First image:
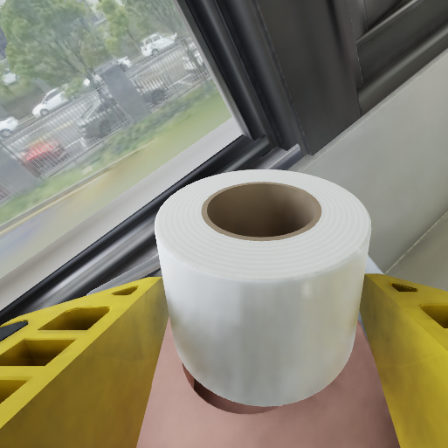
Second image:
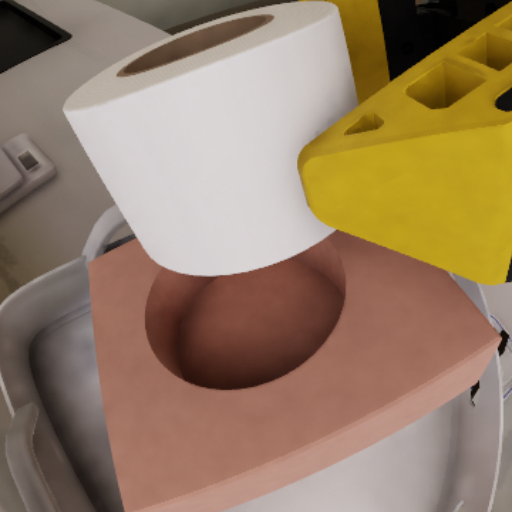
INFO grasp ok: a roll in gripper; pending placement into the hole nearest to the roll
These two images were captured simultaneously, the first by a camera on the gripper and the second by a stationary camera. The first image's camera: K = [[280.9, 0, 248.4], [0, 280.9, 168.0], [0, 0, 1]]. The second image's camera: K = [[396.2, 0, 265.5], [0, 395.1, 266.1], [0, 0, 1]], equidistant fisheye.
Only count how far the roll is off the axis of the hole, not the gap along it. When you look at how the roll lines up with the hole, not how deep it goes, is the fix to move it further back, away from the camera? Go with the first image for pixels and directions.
Yes
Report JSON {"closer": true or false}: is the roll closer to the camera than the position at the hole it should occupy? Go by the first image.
{"closer": true}
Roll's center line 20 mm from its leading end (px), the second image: [225, 124]
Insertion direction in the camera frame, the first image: [0.15, 0.92, 0.36]
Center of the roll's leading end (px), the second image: [249, 189]
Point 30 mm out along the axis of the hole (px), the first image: [242, 277]
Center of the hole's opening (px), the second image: [239, 290]
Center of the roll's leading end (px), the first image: [262, 307]
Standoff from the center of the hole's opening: 28.1 mm
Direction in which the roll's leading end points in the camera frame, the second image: [0.28, 0.69, 0.67]
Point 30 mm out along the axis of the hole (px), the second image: [204, 222]
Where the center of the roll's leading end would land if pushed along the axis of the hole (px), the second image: [273, 255]
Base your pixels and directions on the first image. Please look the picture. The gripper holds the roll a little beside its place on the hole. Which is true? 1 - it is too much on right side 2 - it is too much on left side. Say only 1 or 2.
1
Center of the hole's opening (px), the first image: [252, 329]
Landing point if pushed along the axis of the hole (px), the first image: [271, 359]
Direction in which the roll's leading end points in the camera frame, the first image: [0.03, 0.93, 0.36]
